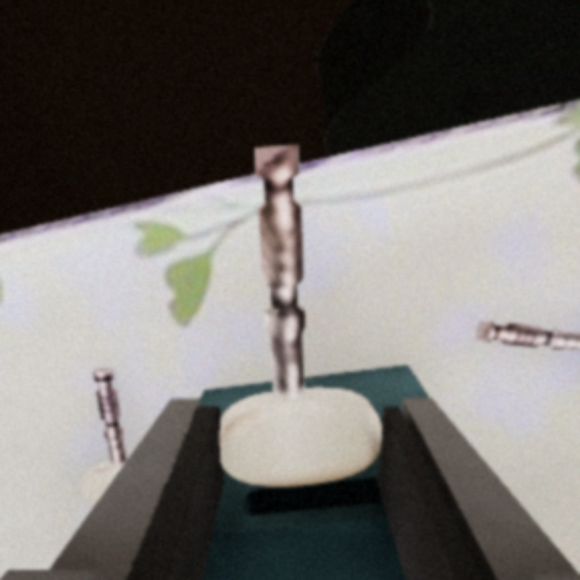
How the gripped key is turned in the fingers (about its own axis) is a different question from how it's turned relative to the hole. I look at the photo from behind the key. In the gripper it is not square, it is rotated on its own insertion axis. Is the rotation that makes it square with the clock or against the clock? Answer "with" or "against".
with
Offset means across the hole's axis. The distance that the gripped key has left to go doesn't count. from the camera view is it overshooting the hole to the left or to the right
to the left
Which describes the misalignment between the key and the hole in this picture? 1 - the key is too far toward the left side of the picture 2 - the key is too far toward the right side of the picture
1
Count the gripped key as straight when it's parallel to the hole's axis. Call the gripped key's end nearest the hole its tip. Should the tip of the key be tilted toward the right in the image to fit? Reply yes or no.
yes
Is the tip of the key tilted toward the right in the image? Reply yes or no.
no
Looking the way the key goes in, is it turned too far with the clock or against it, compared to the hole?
Against it
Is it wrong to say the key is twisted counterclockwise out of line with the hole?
No
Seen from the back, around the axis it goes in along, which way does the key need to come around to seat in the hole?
Clockwise
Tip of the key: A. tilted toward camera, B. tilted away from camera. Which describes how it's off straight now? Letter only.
B
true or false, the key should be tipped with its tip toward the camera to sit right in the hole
true
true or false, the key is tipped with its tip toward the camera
false
